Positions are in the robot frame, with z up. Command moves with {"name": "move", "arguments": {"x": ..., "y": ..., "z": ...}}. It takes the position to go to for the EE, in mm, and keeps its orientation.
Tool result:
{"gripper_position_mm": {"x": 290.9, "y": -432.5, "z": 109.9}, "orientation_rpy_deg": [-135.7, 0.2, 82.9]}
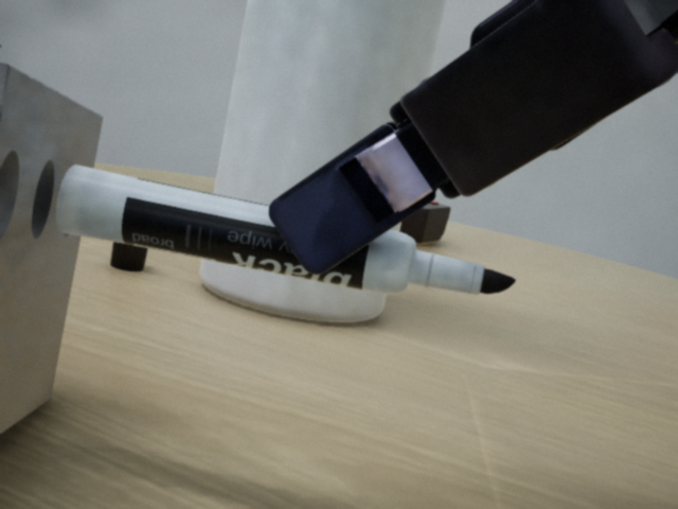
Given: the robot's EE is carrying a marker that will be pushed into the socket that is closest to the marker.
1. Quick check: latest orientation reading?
[-135.7, 0.2, 82.9]
